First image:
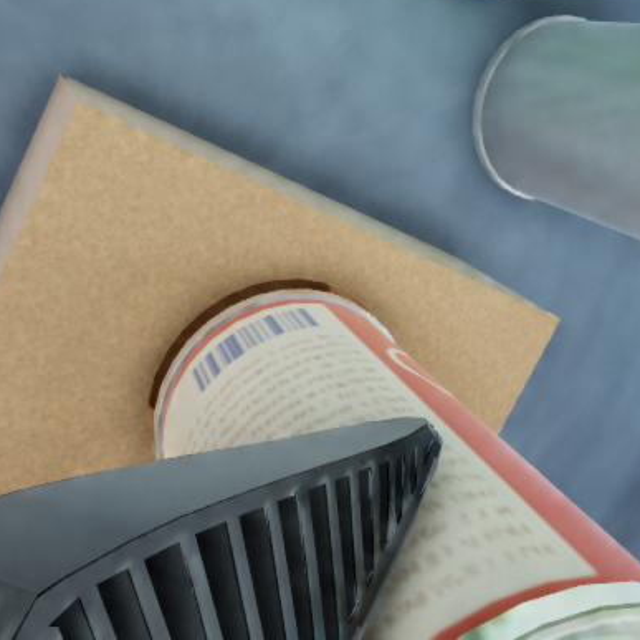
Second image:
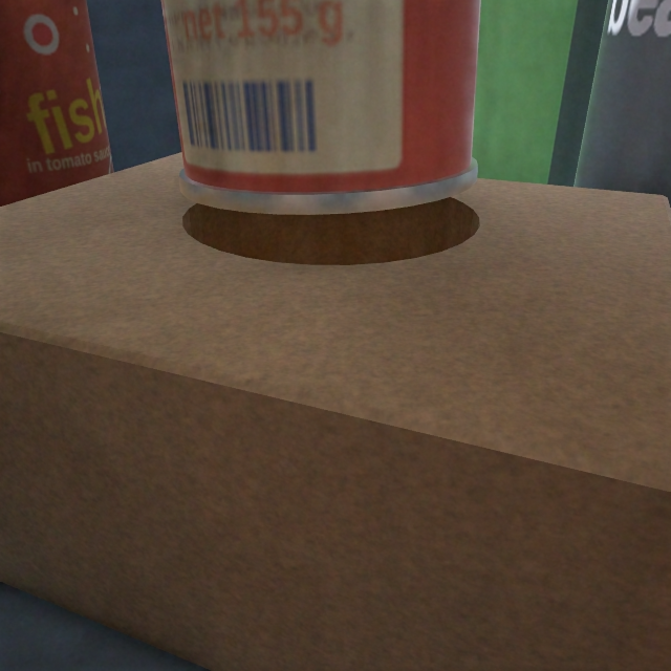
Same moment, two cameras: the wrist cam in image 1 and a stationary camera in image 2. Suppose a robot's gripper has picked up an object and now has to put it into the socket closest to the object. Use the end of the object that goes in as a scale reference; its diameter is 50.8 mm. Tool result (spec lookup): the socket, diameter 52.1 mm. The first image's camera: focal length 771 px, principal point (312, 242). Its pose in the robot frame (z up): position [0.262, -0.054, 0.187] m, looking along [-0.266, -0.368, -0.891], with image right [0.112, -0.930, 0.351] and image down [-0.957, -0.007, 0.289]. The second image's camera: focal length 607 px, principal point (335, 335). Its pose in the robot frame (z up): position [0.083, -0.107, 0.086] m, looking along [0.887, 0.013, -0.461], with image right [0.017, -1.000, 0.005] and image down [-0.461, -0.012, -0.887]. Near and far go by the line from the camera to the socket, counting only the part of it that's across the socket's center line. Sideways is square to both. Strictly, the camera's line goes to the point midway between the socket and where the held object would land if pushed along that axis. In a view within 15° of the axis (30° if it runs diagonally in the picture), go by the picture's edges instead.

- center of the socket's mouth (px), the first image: (277, 401)
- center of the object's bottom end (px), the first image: (285, 412)
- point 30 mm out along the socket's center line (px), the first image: (333, 486)
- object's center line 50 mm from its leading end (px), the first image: (389, 579)
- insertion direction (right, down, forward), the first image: [-0.35, -0.29, 0.89]
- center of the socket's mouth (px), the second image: (331, 213)
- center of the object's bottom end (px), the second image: (328, 179)
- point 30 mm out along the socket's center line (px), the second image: (331, 25)
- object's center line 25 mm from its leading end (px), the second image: (322, 19)
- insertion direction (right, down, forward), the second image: [-0.01, 0.89, 0.46]
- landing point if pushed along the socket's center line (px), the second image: (328, 212)
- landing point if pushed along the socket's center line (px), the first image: (276, 398)
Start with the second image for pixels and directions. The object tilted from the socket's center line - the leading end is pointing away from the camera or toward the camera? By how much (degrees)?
toward, 2°
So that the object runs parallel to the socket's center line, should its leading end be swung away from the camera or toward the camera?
away
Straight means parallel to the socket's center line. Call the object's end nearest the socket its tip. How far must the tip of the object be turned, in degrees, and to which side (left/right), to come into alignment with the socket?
2 degrees, left
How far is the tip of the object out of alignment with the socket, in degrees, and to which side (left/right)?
2 degrees, right
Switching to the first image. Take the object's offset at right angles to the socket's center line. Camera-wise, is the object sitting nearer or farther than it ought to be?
nearer
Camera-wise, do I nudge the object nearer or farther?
farther
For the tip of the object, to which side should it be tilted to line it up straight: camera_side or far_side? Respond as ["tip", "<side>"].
["tip", "camera_side"]
